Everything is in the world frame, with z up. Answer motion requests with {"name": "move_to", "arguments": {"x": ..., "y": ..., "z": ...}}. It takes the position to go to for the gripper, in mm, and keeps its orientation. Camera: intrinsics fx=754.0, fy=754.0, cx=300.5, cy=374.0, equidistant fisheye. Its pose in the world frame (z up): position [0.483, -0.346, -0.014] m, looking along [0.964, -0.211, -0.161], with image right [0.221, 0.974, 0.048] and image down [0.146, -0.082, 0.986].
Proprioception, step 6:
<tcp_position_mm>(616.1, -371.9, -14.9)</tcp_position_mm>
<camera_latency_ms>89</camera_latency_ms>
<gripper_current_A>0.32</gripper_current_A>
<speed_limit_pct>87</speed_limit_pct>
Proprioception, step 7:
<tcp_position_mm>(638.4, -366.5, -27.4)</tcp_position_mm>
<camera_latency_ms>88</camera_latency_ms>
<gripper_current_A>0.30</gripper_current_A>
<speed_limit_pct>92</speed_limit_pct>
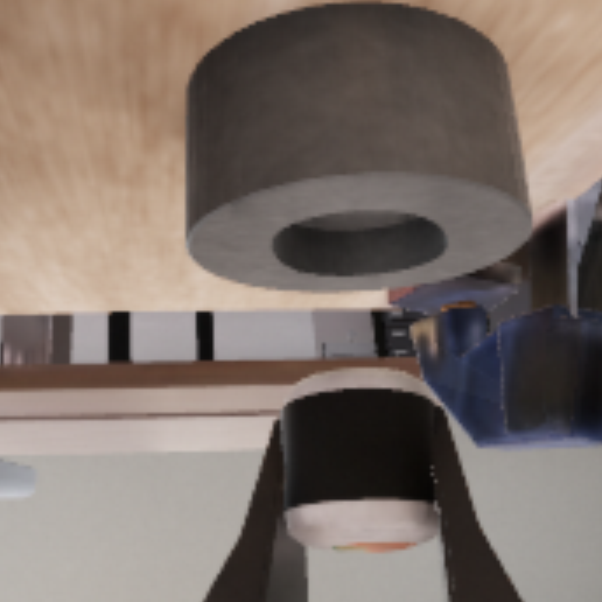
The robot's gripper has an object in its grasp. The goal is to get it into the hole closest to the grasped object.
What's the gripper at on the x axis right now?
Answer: 638.4 mm
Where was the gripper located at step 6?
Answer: (616.1, -371.9, -14.9)
